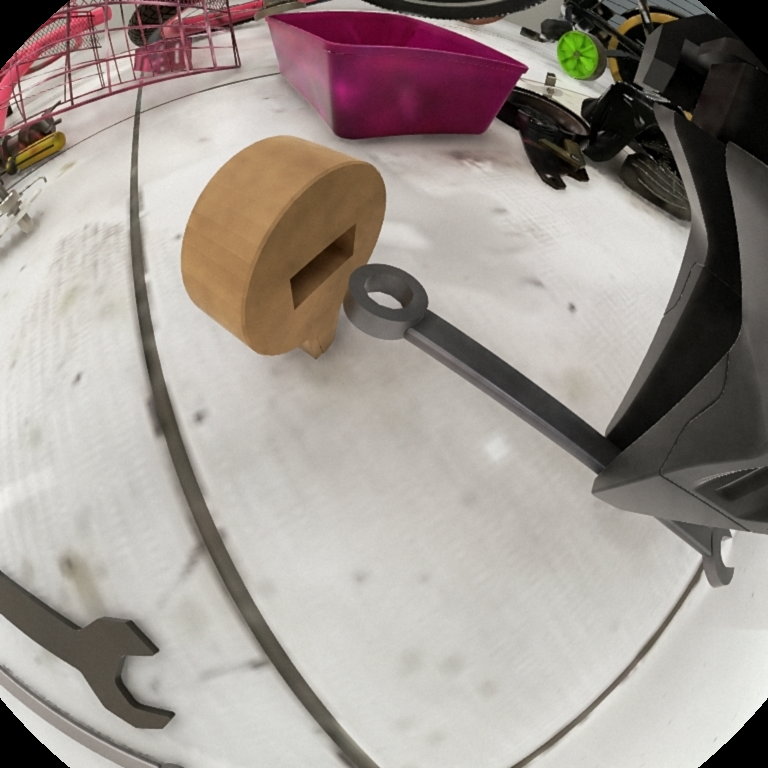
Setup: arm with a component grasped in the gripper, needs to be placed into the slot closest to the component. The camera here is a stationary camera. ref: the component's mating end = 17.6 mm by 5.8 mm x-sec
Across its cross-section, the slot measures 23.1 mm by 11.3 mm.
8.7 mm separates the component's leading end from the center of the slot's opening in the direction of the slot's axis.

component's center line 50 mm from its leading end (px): (542, 404)
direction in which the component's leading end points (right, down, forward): [-0.83, -0.55, 0.06]

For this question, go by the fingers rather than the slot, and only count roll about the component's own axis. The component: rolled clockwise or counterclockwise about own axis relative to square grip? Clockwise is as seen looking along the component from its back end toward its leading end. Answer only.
clockwise
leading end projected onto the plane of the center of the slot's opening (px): (321, 261)
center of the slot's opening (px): (325, 265)

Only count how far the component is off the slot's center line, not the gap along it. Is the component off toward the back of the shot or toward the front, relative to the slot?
Toward the front

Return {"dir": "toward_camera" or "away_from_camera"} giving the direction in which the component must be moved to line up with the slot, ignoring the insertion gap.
{"dir": "away_from_camera"}
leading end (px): (352, 279)

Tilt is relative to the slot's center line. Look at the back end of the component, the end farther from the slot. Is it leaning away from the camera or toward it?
Away

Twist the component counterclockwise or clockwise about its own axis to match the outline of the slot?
counterclockwise

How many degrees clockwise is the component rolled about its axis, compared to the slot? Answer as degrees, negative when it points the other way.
13
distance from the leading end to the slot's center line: 2.5 mm
